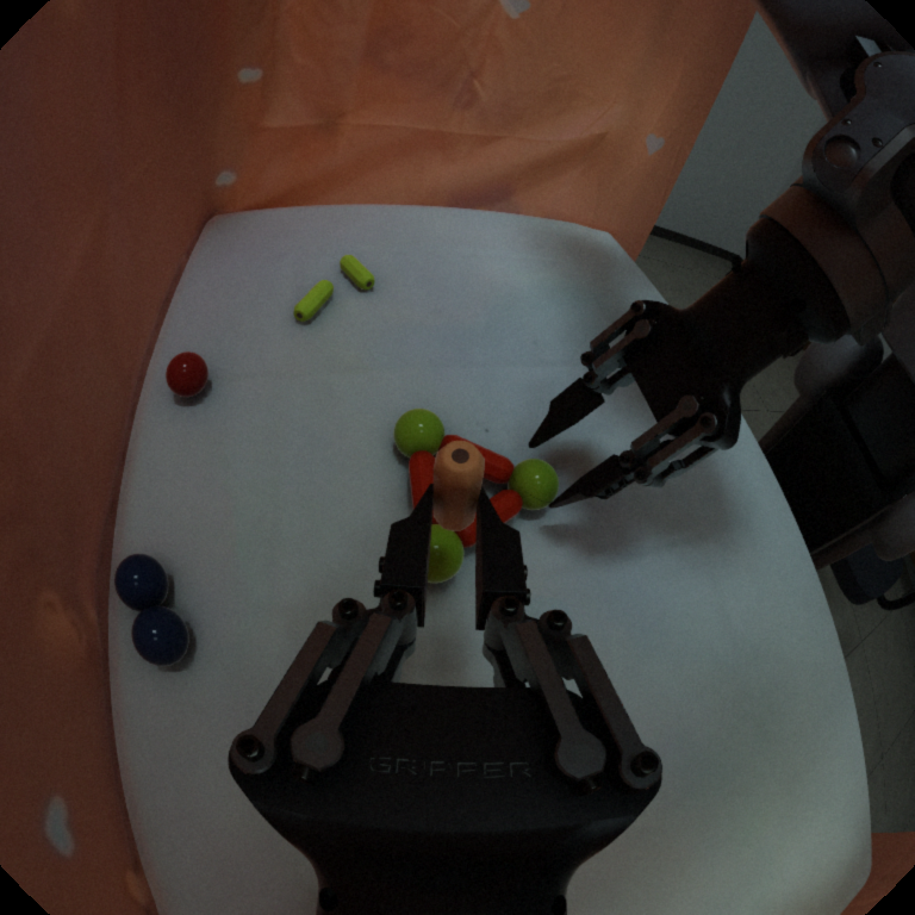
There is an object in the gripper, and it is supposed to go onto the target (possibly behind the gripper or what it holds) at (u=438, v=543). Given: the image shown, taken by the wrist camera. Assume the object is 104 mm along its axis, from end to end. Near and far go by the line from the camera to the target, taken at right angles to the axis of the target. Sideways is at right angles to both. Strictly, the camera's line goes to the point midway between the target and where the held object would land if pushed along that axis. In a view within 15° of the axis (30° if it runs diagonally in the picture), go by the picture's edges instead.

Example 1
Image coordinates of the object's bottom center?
[451, 538]
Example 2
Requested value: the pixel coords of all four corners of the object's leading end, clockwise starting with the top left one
[422, 534], [455, 512], [480, 542], [447, 566]
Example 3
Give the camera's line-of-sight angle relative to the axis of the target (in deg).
22.0°
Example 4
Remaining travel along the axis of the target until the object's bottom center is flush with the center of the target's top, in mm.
20 mm
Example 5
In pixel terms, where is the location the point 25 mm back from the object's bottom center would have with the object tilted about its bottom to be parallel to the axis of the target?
[461, 519]
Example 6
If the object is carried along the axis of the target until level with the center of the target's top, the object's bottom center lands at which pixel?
[445, 552]
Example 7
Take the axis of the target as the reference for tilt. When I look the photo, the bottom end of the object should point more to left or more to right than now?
left
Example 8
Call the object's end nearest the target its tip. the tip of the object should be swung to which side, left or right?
left
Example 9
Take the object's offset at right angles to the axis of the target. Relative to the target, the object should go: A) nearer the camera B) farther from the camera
B
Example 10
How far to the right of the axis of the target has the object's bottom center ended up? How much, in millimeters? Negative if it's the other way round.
+5
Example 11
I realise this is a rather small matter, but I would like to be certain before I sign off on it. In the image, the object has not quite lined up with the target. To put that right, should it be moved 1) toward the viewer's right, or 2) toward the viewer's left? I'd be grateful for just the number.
2
